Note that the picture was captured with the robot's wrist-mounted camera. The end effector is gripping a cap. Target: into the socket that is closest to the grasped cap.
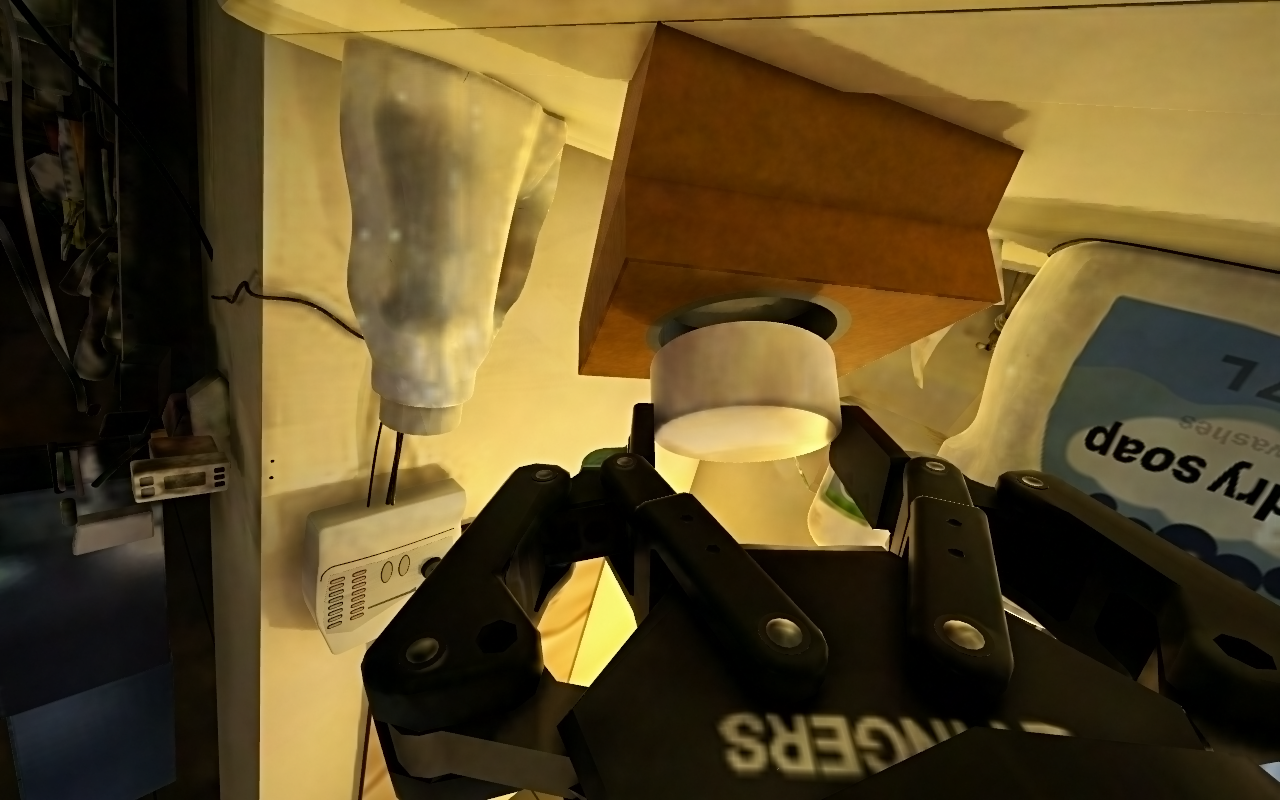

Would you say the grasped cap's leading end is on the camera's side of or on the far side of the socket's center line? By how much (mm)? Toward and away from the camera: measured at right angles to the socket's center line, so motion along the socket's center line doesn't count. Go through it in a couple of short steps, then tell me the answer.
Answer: Leading end at (739, 365), socket at (744, 336)
Gap along the axis ≈ 15.5 mm
Pushed straight in, it lands at (736, 324)
Its miss has a component of 12.4 px towards the camera
Scale that way ≈ 1.02 px/mm
Offset = 12.4 / 1.02 = 12.2 mm
=> 12.2 mm to the camera's side
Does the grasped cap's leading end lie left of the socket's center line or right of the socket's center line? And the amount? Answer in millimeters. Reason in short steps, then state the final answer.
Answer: Leading end at (739, 365), socket at (744, 336)
Gap along the axis ≈ 15.5 mm
Pushed straight in, it lands at (736, 324)
Its miss has a component of 7.5 px left
Scale that way ≈ 2.8 px/mm
Offset = 7.5 / 2.8 = 2.7 mm
=> 2.7 mm left
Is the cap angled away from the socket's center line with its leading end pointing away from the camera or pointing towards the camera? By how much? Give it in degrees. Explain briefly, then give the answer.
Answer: If it were straight, the cap would be seen about 72° from end-on
It's seen about 64° from end-on
Its tail end leans 72 - 64 = 8° towards the camera, so its leading end points away from the camera
=> 8° away
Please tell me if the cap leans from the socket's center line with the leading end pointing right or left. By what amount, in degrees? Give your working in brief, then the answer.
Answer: Leading end at (739, 365)
20 mm back along its center line: (742, 419)
If it were straight, that would be at (742, 422)
The difference has a component of 0.4 px left
At about 3.05 px/mm, that's 0.4 / 3.05 = 0.1 mm
Its tail end leans asin(0.1 / 20) = 0° that way
=> 0°
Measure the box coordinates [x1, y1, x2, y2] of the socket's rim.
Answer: [658, 297, 836, 363]
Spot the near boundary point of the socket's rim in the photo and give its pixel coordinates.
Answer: (742, 298)
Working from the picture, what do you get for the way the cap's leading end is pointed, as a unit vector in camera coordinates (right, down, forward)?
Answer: [0.02, -0.92, 0.39]
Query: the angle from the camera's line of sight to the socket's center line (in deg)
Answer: 69
